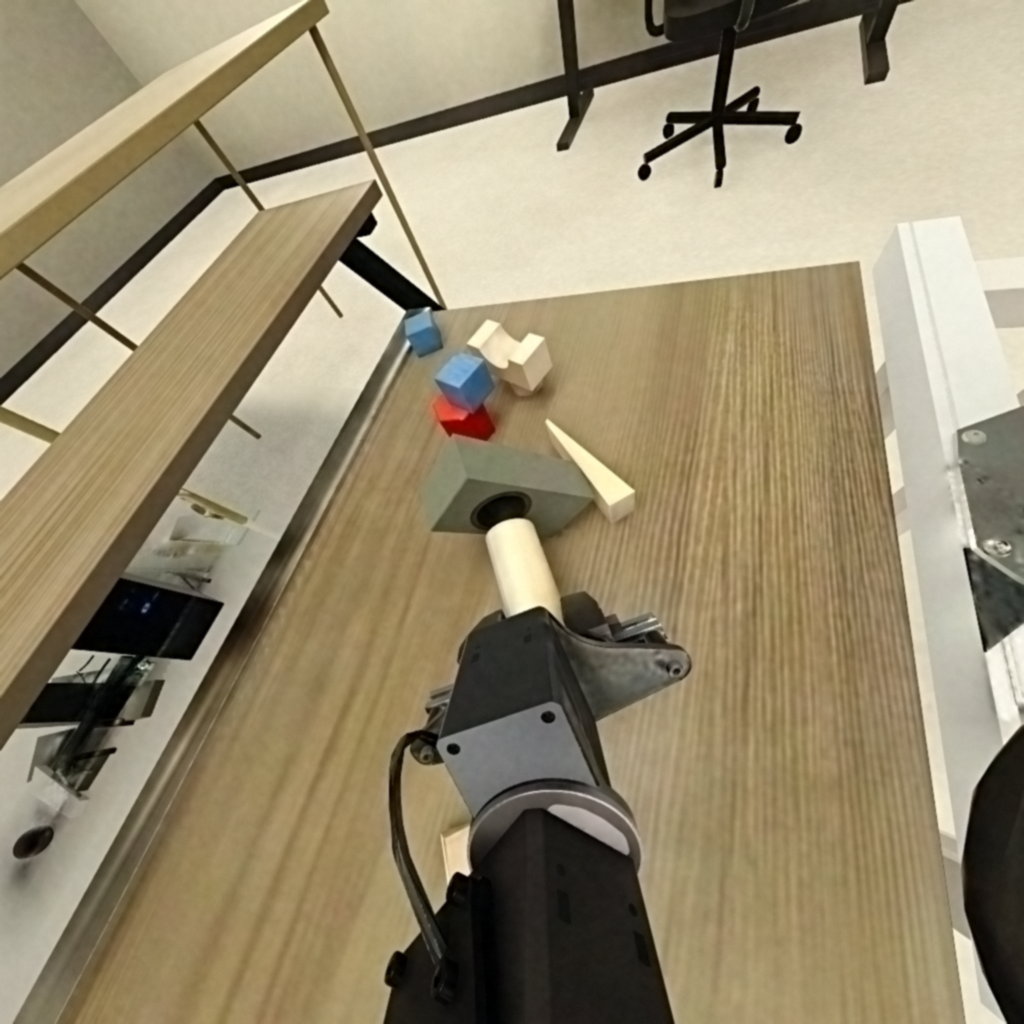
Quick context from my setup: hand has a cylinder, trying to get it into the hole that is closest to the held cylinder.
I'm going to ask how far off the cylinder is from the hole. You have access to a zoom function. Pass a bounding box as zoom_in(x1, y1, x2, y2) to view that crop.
zoom_in(430, 480, 610, 660)
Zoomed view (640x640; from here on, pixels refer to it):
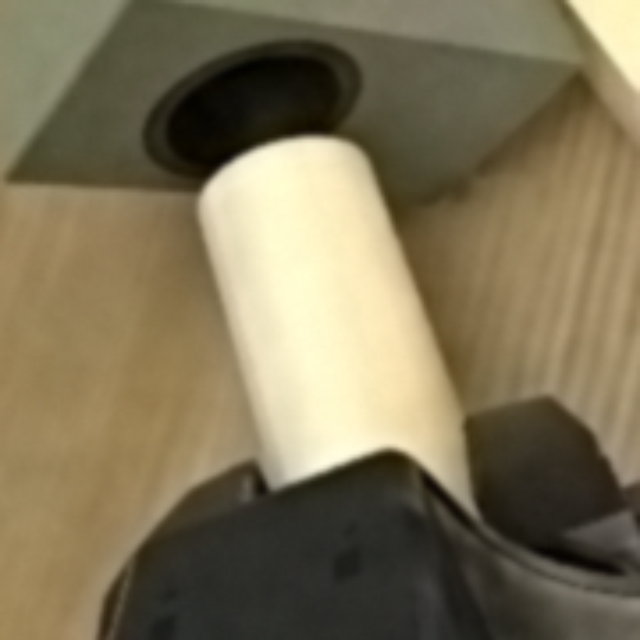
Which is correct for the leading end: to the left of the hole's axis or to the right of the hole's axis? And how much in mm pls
right, 0.3 mm
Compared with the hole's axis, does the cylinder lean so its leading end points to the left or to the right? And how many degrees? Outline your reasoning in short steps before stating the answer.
Leading end at (283, 186)
30 mm back along its center line: (335, 348)
If it were straight, that would be at (343, 348)
The difference has a component of 7.7 px to the left
At about 6.52 px/mm, that's 7.7 / 6.52 = 1.2 mm
Its rear end leans asin(1.2 / 30) = 2° that way, so its leading end points to the right
So: right, 2 degrees
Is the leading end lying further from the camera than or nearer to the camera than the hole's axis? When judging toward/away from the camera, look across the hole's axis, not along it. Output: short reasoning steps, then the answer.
Leading end at (283, 186), hole at (254, 113)
Gap along the axis ≈ 11.3 mm
Pushed straight in, it lands at (263, 131)
Its miss has a component of 19.7 px further from the camera
Scale that way ≈ 3.07 px/mm
Offset = 19.7 / 3.07 = 6.4 mm
So: further
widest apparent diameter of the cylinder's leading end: 178 px
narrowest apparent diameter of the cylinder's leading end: 90 px
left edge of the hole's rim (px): (167, 145)
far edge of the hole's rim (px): (270, 156)
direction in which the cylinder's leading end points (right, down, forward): [-0.26, -0.80, 0.54]
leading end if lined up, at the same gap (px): (275, 169)
